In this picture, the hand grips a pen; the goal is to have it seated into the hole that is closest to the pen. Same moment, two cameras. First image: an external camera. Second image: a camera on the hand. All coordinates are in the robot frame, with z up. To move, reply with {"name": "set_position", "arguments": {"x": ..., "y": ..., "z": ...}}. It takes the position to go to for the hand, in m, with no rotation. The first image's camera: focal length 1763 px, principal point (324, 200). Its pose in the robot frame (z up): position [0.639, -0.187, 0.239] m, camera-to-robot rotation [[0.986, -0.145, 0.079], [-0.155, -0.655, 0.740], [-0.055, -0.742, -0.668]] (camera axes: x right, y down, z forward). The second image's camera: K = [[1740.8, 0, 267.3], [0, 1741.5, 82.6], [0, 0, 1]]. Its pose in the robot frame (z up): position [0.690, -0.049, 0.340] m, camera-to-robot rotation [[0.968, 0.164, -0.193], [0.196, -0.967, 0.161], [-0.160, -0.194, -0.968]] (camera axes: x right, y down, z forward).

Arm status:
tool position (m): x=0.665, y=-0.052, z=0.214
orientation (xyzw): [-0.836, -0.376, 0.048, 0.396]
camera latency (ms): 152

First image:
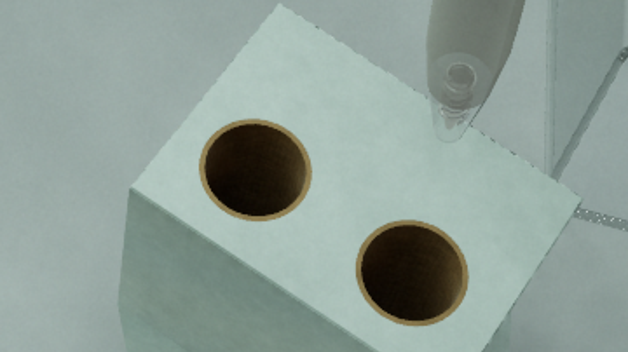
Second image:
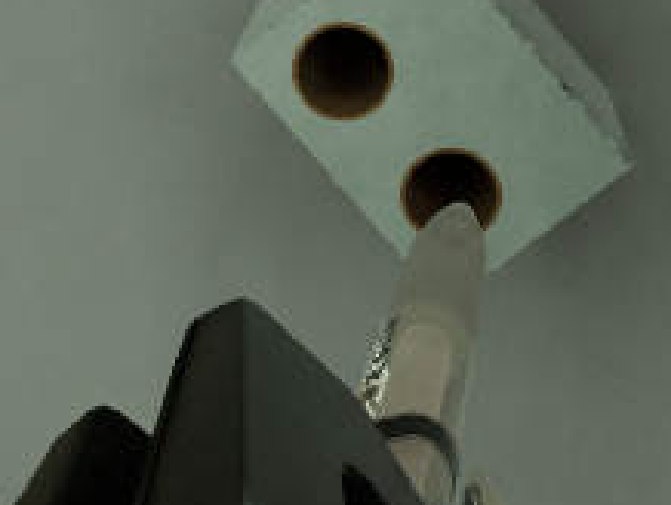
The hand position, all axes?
x=0.665, y=-0.052, z=0.214

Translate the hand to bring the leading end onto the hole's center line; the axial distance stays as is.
{"name": "set_position", "arguments": {"x": 0.665, "y": -0.058, "z": 0.211}}
